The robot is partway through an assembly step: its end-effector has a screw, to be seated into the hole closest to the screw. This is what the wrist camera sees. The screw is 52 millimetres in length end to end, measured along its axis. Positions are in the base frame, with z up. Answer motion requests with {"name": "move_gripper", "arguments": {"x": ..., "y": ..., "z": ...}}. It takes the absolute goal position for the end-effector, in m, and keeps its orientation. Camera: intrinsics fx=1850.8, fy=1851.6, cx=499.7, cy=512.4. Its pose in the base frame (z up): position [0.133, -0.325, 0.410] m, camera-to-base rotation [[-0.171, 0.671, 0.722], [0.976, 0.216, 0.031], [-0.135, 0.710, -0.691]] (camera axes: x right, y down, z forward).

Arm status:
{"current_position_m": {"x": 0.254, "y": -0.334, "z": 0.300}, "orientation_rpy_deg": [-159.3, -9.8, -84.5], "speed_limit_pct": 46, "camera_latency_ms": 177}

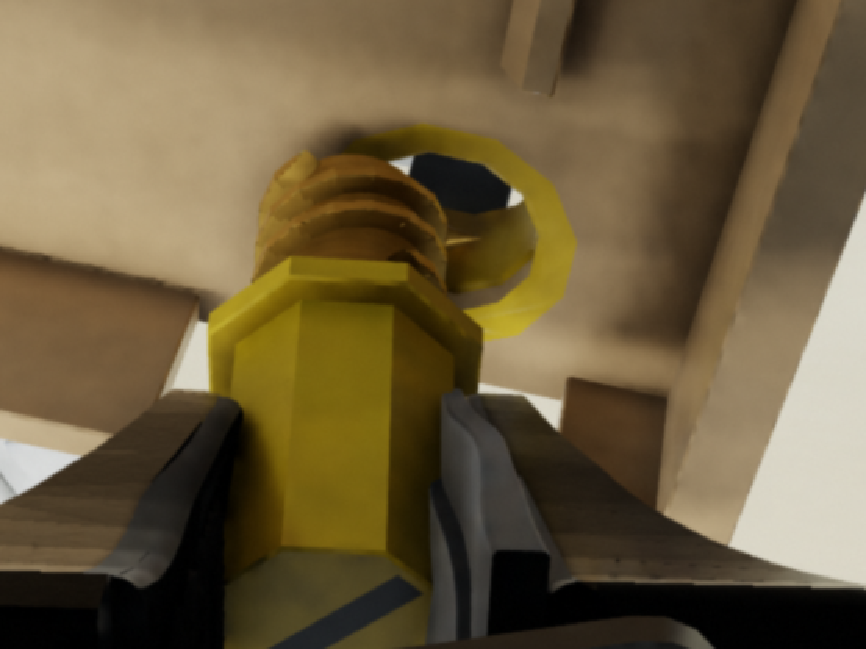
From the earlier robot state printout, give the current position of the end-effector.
{"x": 0.254, "y": -0.334, "z": 0.300}
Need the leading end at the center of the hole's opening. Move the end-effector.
{"name": "move_gripper", "arguments": {"x": 0.258, "y": -0.325, "z": 0.296}}
